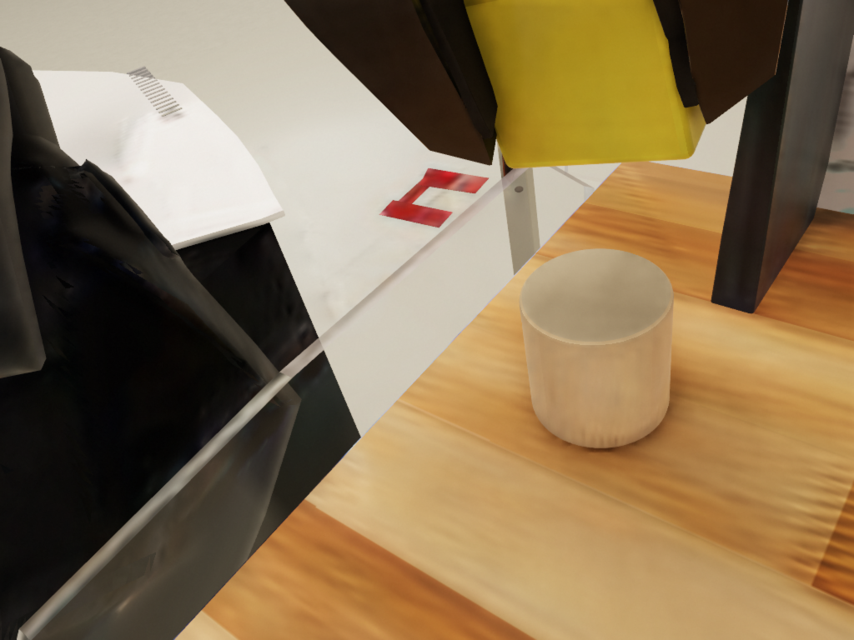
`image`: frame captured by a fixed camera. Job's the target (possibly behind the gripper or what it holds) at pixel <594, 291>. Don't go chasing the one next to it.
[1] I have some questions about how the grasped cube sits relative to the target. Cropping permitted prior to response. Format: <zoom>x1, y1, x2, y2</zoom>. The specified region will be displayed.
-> <zoom>354, 0, 854, 500</zoom>
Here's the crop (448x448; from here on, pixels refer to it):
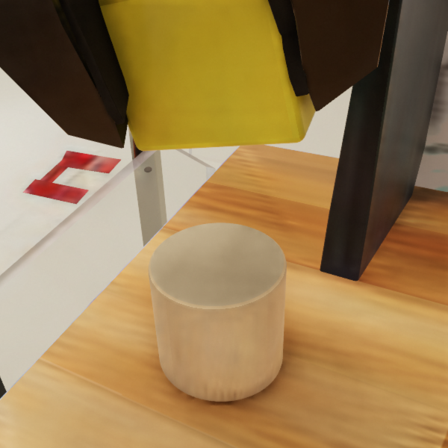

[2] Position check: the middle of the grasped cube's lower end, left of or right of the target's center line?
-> Right

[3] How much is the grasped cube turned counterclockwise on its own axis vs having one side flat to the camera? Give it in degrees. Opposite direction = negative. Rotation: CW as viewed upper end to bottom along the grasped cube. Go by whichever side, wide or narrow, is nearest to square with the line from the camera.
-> -25

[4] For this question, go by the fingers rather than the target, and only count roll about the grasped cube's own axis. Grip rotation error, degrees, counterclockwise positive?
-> -13°

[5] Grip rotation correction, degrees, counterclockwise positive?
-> +13°

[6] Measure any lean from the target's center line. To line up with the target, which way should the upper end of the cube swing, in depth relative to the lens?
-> Away from the lens

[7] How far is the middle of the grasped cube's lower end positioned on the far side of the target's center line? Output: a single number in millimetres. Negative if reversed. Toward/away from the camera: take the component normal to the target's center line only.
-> -1

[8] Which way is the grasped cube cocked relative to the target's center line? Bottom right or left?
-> Right

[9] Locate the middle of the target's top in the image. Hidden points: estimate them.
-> (215,261)

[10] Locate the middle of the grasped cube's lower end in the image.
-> (241,98)

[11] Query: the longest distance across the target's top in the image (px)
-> 139

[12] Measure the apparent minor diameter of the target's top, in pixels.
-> 86

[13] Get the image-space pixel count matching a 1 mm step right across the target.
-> 4.8

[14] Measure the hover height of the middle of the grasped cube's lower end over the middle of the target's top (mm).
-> 37

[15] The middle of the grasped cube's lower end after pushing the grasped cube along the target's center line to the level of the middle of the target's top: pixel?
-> (243,261)
